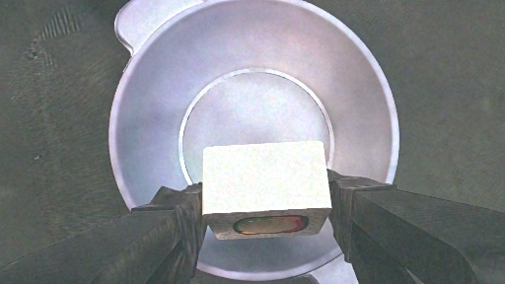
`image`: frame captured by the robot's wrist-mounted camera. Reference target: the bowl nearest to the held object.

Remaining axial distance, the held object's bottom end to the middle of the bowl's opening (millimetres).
Unclear when looking along the axis: roughly 0 to 16 mm. A look from the side would help.
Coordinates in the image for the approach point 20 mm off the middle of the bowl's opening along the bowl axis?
(252, 122)
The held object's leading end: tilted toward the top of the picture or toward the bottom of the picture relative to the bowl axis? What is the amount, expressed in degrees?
Down, 20°
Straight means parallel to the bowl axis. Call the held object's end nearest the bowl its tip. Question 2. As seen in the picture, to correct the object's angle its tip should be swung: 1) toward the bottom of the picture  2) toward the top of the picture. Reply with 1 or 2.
2
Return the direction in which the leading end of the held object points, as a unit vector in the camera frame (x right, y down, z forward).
[0.04, 0.44, 0.90]
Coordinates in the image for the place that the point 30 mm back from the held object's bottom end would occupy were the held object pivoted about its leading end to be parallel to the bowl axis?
(267, 216)
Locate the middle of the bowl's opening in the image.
(253, 130)
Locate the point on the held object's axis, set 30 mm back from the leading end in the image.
(265, 183)
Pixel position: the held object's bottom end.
(266, 209)
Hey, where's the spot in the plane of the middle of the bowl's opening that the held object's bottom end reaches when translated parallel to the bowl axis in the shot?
(265, 208)
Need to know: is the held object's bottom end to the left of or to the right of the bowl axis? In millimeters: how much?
Right, 5.1 mm
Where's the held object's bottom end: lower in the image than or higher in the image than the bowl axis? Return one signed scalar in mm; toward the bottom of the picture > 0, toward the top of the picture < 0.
+31.6
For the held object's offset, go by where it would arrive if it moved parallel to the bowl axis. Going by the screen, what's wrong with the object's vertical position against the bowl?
It's low
